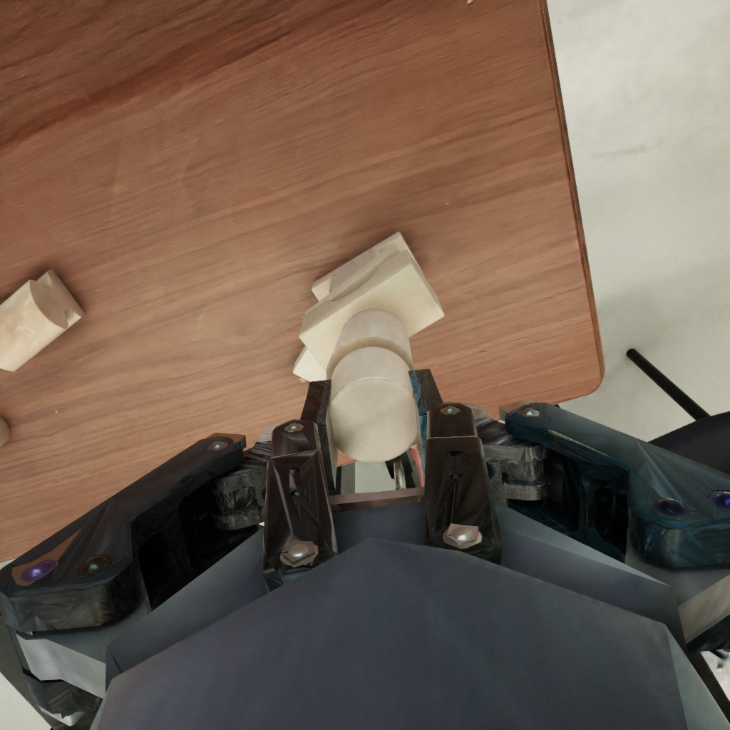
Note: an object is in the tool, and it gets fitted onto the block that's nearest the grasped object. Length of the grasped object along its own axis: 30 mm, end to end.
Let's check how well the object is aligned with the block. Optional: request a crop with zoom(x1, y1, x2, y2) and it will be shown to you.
zoom(310, 280, 490, 460)
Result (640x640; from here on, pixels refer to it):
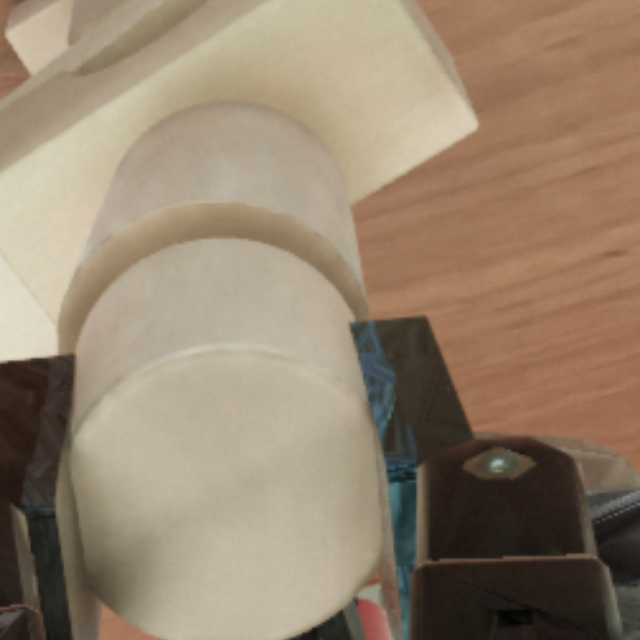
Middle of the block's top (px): [214, 346]
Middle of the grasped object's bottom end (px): [219, 374]
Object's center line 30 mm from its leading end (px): [229, 505]
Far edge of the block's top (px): [221, 483]
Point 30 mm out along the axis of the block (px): [221, 504]
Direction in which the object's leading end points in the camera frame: [-0.02, -0.33, 0.94]
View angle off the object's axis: 21.5°
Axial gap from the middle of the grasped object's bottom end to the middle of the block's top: 2.6 mm
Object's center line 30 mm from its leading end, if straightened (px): [227, 538]
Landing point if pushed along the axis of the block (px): [218, 362]
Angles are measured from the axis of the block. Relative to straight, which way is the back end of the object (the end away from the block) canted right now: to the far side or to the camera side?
Camera side
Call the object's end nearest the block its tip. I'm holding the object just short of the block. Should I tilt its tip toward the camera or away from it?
Toward the camera.
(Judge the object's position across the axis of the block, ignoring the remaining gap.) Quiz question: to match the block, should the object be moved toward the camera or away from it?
Toward it
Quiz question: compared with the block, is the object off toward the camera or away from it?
Away from it
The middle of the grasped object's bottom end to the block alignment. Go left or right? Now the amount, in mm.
Left, 0.4 mm
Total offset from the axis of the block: 1.8 mm
